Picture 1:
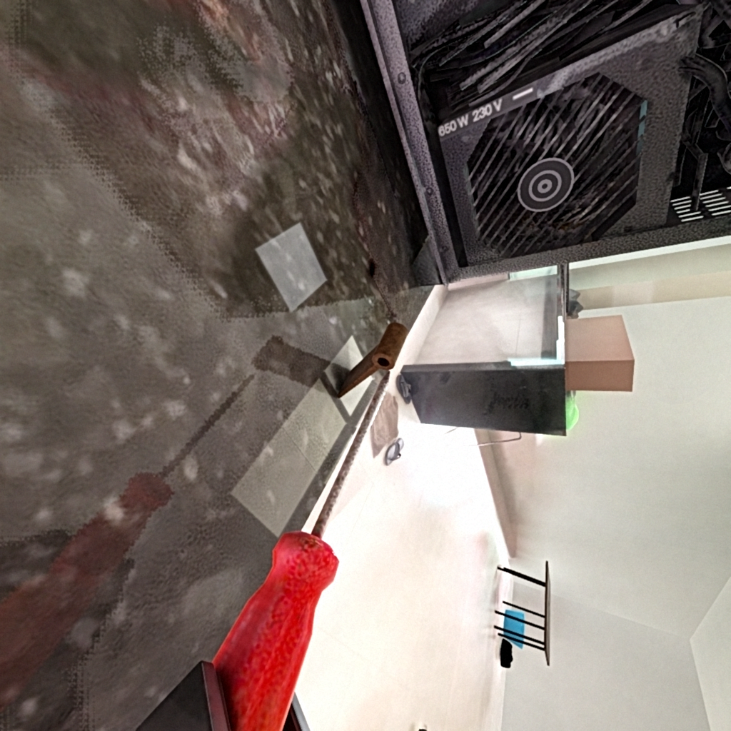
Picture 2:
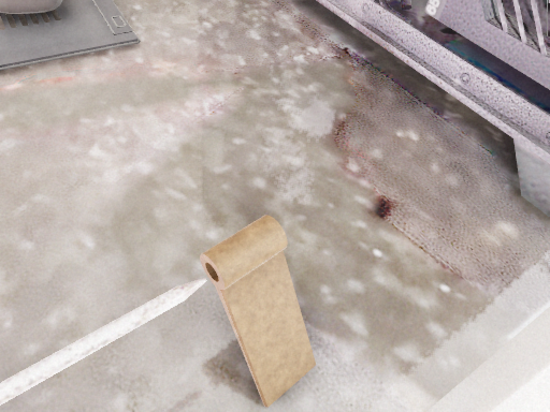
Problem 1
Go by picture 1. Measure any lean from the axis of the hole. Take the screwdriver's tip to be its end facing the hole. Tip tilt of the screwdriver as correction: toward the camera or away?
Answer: As correction, the tip should be tilted 4° toward the camera.
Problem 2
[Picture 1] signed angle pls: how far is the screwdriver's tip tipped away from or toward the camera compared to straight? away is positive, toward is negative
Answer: +4°
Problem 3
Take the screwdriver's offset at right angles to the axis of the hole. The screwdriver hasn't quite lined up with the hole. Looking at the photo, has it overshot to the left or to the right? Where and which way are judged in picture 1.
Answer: It has overshot to the right.
